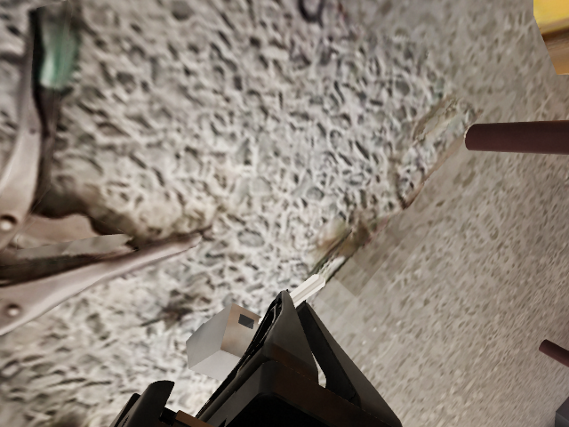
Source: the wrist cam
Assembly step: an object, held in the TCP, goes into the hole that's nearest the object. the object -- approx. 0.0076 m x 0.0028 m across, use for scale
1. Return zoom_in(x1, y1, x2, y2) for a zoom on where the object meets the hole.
zoom_in(210, 280, 310, 380)
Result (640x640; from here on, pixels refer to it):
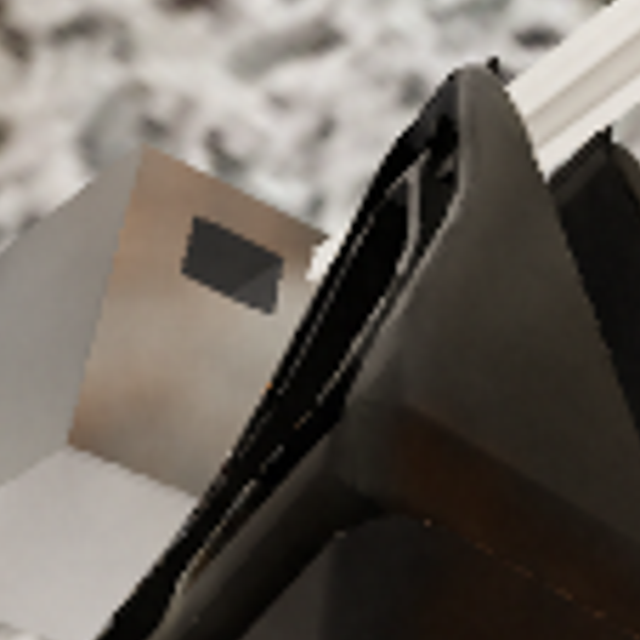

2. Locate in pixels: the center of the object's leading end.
(330, 276)

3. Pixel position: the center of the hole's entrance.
(233, 265)

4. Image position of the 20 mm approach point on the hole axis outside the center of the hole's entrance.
(348, 189)

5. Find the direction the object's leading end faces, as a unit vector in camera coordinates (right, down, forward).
[-0.52, 0.61, 0.60]

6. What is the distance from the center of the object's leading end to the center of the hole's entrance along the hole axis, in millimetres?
2

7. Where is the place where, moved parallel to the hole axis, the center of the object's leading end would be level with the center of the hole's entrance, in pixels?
(319, 283)

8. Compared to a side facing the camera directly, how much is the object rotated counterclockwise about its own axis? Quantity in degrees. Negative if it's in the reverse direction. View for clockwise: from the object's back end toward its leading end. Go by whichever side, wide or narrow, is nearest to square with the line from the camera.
32

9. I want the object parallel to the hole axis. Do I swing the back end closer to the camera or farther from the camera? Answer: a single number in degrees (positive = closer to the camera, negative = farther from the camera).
-7

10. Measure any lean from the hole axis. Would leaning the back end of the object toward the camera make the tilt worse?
Yes

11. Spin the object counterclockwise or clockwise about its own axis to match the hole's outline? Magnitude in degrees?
8° counterclockwise

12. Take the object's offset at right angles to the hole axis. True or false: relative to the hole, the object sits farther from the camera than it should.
True

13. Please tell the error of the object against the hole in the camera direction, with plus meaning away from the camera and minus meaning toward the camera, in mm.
+9 mm
